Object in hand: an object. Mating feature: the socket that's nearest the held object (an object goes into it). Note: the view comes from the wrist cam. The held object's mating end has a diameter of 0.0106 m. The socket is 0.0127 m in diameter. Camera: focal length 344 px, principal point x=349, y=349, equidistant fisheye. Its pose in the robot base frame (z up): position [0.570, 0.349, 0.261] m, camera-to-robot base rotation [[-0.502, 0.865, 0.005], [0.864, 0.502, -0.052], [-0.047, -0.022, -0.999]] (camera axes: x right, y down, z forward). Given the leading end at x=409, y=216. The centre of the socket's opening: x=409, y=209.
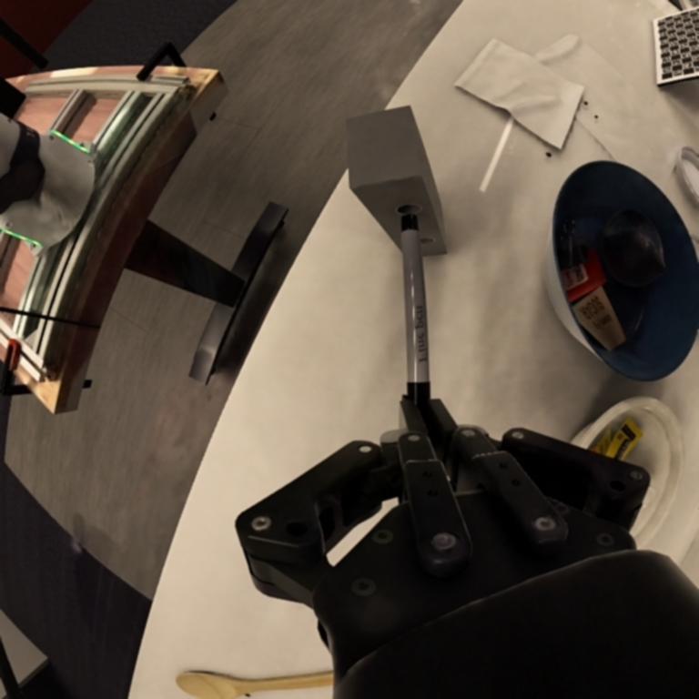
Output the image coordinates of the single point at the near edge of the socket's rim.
x=408, y=204
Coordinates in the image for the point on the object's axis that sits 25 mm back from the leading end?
x=412, y=261
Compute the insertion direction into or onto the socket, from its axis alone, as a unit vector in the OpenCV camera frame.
[-0.05, -1.00, 0.02]
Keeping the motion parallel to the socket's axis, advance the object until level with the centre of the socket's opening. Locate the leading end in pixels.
x=408, y=211
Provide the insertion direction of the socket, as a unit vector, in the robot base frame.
[-0.84, -0.54, 0.00]
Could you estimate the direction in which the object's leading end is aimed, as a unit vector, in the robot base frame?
[-0.85, -0.53, 0.00]
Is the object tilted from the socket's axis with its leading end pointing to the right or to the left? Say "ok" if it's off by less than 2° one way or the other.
ok
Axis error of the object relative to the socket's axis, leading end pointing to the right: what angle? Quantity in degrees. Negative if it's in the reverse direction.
1
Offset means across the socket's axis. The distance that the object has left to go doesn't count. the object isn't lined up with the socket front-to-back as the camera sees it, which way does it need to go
forward, toward the camera
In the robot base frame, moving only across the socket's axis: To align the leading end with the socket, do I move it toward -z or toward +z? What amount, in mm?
+z, 2.3 mm
